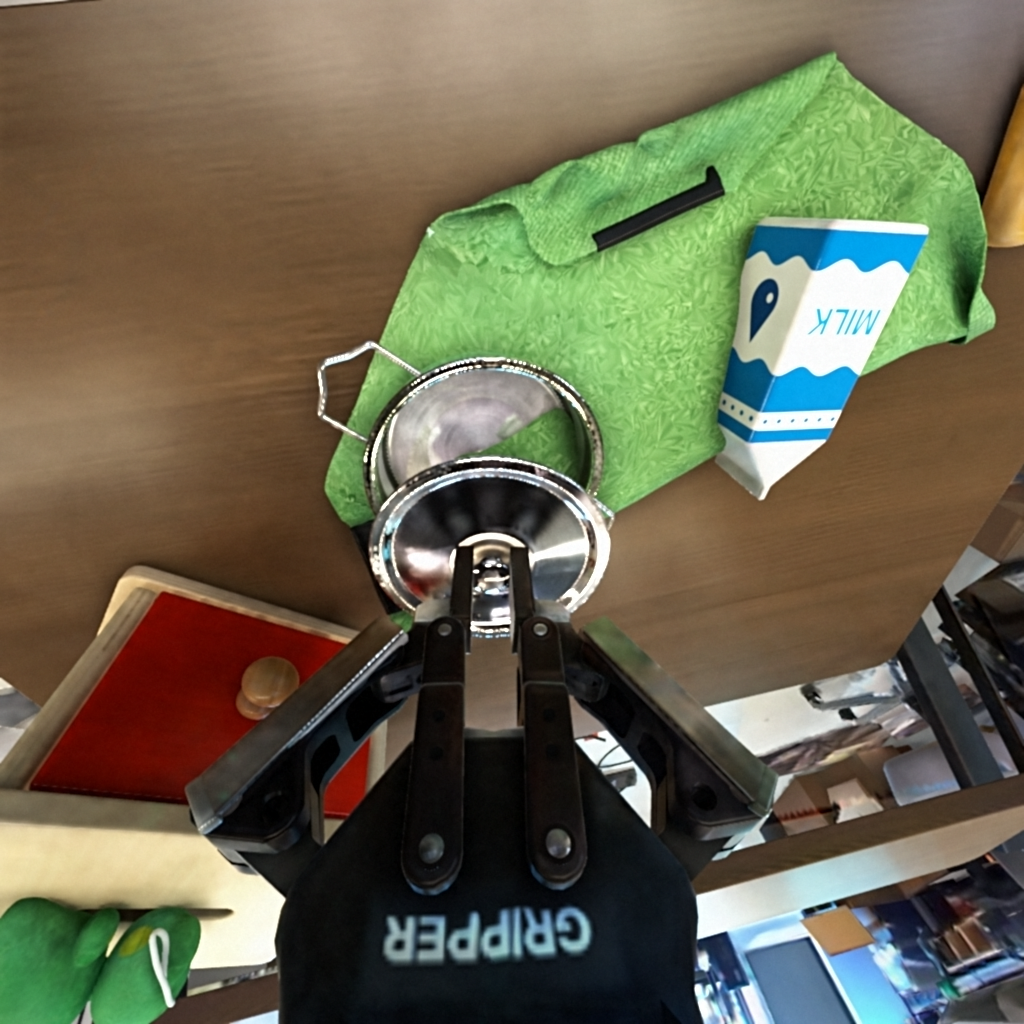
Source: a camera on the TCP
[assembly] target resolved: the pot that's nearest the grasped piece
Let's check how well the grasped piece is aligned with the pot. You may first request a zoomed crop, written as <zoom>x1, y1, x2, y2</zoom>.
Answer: <zoom>170, 240, 650, 720</zoom>
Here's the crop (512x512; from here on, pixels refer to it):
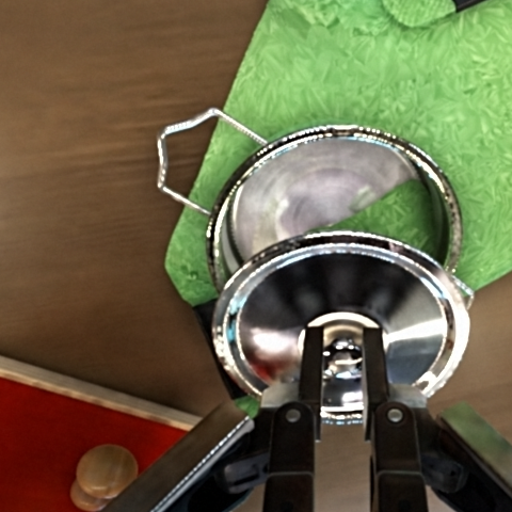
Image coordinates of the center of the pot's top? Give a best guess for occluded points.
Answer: (340, 256)
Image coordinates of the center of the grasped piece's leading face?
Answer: (342, 338)
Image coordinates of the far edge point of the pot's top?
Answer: (360, 349)
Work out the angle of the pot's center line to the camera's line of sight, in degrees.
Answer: 31°
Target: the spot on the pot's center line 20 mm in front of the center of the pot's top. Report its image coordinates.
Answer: (348, 285)
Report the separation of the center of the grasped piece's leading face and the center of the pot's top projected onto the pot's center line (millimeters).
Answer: 13 mm
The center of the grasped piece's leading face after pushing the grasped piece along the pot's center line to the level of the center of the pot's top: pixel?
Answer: (338, 318)
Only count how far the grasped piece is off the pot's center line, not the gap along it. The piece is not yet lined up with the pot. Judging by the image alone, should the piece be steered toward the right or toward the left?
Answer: Toward the right
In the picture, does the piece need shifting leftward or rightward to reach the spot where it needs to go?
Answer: It needs shifting rightward.
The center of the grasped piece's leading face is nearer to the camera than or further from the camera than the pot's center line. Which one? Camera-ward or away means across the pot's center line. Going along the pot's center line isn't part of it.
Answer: further
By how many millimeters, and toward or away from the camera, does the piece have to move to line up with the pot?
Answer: 29 mm toward the camera.
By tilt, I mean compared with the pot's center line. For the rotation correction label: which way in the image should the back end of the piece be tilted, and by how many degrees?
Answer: Right, 8°
